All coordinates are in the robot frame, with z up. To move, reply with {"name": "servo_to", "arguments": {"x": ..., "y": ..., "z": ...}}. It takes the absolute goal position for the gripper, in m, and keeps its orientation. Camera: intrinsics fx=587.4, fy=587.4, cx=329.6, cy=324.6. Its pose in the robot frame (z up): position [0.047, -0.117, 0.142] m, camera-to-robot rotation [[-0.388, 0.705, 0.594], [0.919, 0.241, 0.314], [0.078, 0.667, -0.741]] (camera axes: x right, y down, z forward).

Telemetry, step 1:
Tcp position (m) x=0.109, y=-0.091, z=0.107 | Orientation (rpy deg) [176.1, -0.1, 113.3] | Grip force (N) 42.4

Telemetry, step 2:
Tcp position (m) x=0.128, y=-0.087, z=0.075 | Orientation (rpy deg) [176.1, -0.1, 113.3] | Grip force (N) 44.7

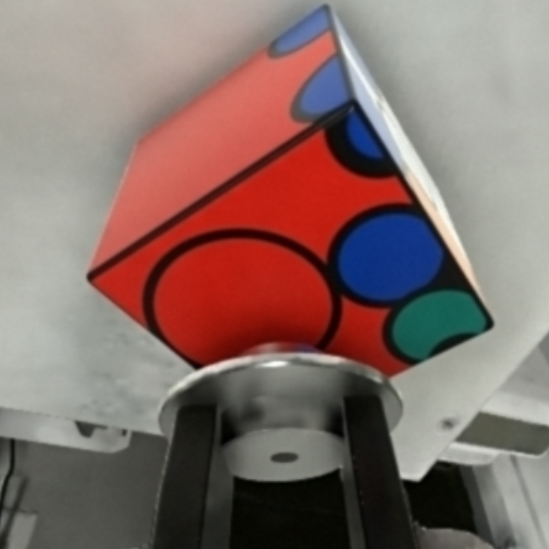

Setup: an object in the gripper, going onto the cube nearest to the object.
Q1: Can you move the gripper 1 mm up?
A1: {"name": "servo_to", "arguments": {"x": 0.128, "y": -0.087, "z": 0.076}}
